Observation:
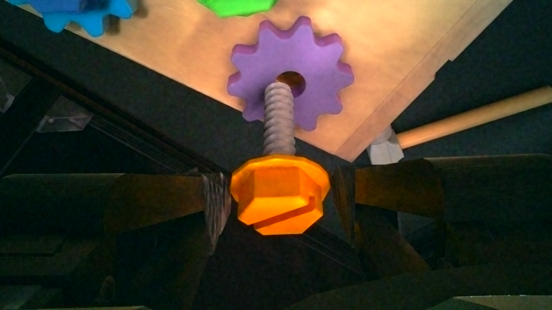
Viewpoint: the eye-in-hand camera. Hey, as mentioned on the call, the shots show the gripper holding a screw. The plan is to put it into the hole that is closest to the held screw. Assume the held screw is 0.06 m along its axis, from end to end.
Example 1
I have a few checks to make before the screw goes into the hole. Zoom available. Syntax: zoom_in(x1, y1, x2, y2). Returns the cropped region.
zoom_in(210, 50, 350, 190)
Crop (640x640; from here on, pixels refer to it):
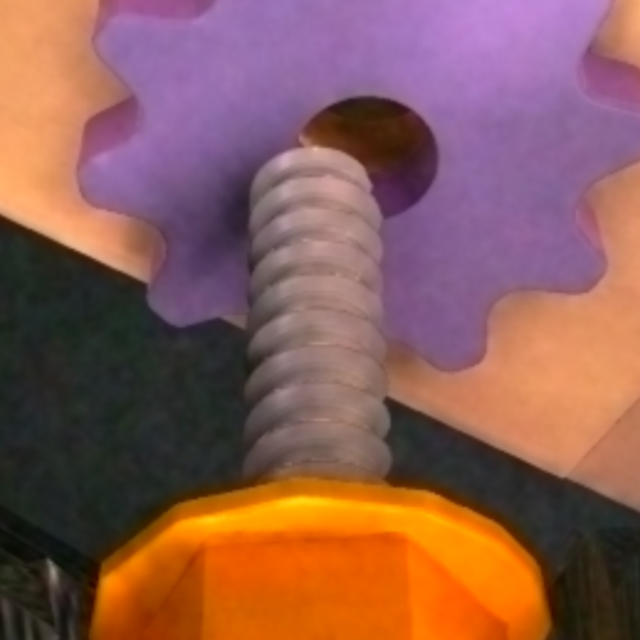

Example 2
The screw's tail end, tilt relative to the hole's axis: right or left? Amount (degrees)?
Left, 1°

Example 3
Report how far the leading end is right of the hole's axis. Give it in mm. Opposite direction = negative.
-5.1

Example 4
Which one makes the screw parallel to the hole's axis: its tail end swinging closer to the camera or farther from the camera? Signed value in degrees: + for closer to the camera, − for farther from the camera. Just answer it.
+10

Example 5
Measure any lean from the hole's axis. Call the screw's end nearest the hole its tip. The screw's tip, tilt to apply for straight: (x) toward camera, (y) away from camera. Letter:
y
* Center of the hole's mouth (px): [365, 161]
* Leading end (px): [310, 187]
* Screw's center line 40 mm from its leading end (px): [312, 540]
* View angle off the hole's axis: 31°
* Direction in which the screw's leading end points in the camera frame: [0.00, -0.78, 0.62]
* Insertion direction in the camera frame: [0.00, -0.67, 0.75]
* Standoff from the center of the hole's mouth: 4.3 mm
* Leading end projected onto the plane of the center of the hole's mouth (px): [310, 162]
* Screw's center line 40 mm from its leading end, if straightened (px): [315, 479]
